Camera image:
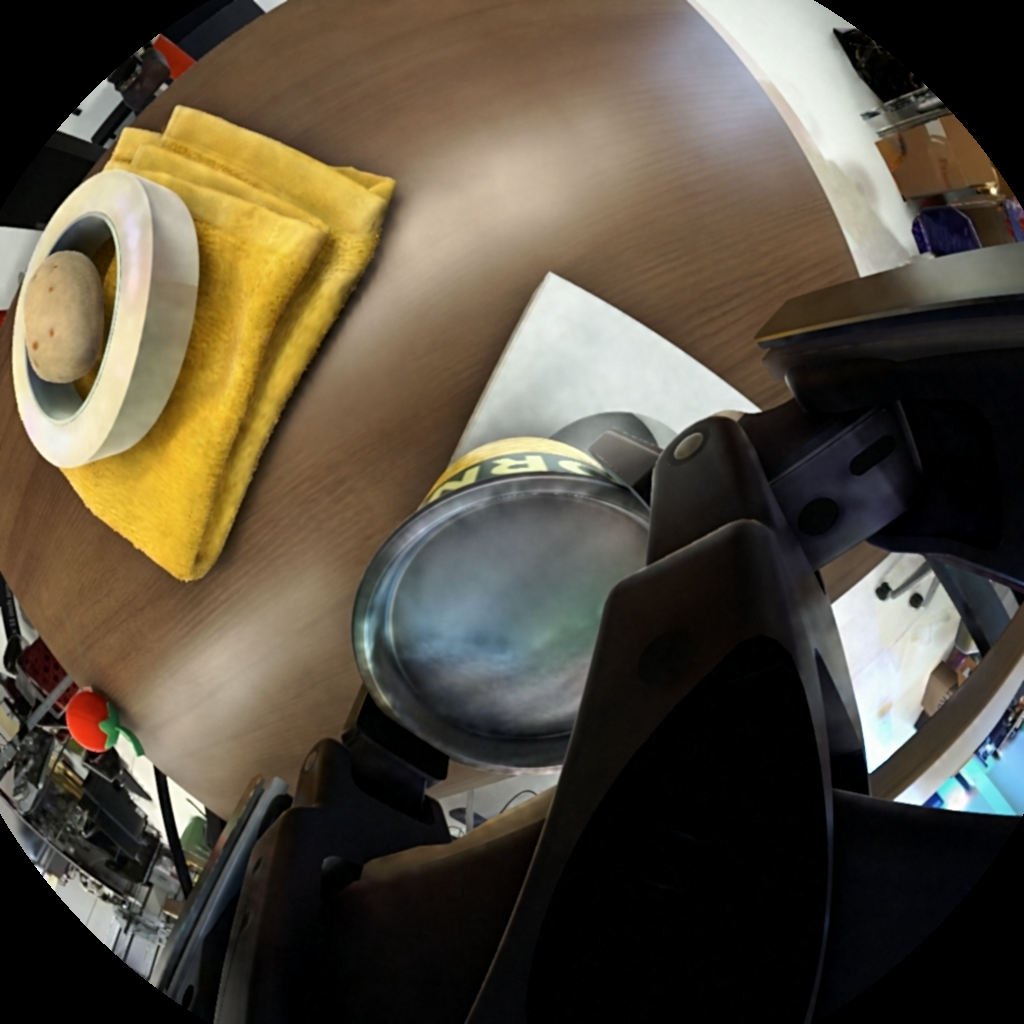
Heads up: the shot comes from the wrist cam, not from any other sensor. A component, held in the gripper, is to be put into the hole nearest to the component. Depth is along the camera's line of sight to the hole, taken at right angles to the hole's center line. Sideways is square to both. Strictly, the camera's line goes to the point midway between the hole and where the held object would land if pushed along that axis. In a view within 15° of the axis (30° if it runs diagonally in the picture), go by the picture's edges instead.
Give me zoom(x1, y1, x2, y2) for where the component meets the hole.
zoom(290, 290, 900, 900)
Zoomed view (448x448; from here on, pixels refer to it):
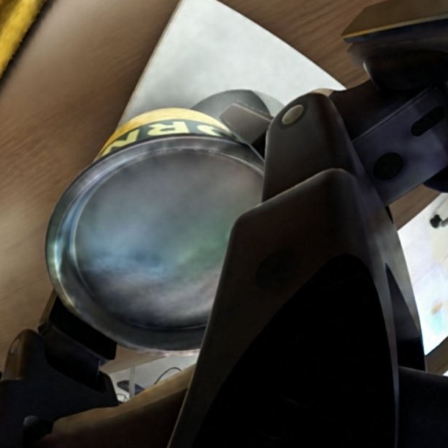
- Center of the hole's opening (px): (237, 166)
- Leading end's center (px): (172, 186)
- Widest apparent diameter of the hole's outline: 150 px
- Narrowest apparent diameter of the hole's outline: 134 px
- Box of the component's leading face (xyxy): [94, 108, 248, 252]
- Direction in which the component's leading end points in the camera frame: [-0.02, -0.30, 0.96]
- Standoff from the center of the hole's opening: 3.6 mm
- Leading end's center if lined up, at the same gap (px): (240, 169)
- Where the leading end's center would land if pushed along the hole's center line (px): (171, 183)

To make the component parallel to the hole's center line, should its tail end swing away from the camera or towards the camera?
Away

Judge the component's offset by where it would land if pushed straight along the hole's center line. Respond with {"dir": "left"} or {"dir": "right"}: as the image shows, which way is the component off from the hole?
{"dir": "left"}

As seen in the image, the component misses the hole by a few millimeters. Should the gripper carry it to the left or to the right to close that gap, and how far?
To the right, 27.7 mm

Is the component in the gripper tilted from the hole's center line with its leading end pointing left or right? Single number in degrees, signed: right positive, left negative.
1
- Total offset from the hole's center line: 28.5 mm
